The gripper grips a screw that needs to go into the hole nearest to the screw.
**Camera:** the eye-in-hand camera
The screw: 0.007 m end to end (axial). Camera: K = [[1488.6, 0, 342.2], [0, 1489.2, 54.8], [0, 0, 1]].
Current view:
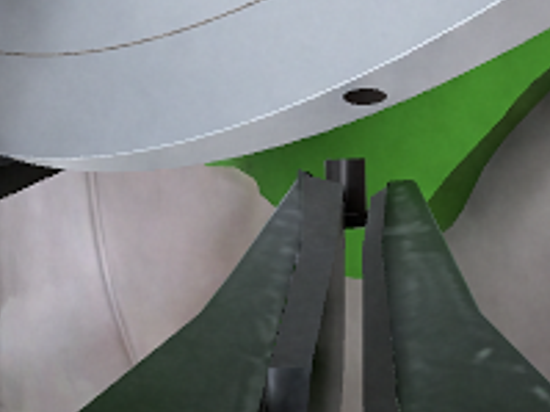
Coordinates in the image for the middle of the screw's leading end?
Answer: [344, 158]

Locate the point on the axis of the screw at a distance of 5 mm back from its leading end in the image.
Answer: [346, 207]

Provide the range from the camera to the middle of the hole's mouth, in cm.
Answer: 15.0 cm

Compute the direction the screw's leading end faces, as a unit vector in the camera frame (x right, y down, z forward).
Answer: [-0.03, -1.00, 0.06]

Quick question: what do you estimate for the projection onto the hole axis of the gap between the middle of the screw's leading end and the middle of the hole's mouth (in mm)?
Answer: 4.7

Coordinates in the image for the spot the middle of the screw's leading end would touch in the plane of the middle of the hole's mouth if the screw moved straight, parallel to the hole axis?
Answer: [344, 116]

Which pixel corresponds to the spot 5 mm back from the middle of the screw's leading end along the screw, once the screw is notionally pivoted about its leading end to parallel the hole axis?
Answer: [345, 205]

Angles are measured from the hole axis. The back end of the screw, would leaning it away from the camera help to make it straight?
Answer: No

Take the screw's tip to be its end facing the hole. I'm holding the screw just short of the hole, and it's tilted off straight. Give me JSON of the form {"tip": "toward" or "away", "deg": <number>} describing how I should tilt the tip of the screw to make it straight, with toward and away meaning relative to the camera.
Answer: {"tip": "away", "deg": 21}

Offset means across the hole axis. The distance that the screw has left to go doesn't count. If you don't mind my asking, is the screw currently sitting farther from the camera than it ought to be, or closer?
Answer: farther

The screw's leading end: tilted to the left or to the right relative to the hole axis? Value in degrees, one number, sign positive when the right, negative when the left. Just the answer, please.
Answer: -1

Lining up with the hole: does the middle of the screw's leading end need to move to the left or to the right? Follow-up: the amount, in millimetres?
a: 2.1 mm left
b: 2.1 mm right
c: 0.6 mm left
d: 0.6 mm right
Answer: b

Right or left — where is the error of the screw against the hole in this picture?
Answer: Left
